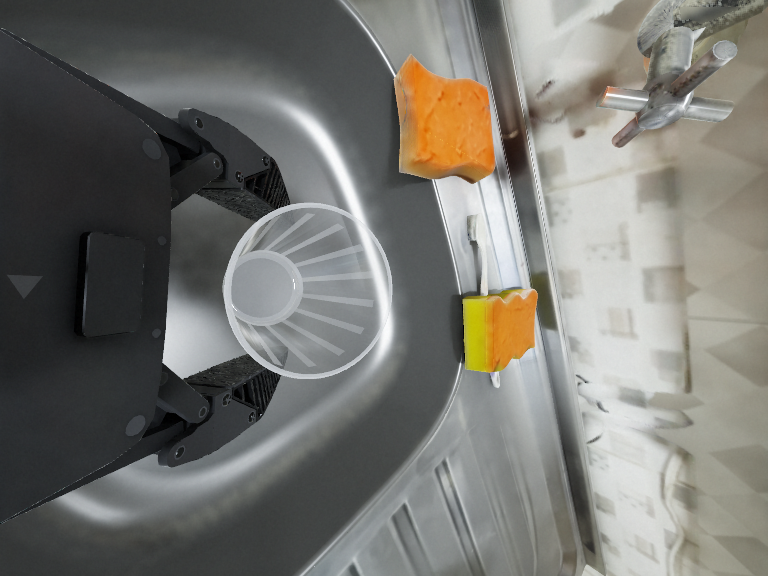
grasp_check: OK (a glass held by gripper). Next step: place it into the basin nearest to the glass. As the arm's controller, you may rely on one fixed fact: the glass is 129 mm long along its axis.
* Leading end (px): (262, 287)
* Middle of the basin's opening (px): (231, 283)
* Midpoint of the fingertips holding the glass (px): (293, 289)
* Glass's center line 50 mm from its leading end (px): (279, 288)
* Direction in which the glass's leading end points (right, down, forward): [-0.61, -0.01, 0.80]
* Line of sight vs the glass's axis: 13°
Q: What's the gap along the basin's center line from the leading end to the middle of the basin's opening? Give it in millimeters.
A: Unclear when looking along the axis: roughly 3 to 31 mm. A side view would help.
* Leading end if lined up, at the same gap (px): (233, 284)
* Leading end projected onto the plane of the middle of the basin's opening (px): (260, 287)
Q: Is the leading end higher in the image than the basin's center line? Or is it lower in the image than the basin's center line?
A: Lower
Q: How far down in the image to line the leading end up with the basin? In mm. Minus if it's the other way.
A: -3.6
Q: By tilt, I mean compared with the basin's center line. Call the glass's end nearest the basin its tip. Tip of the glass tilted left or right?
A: Left
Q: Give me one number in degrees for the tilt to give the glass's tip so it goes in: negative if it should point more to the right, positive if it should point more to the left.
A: -2°
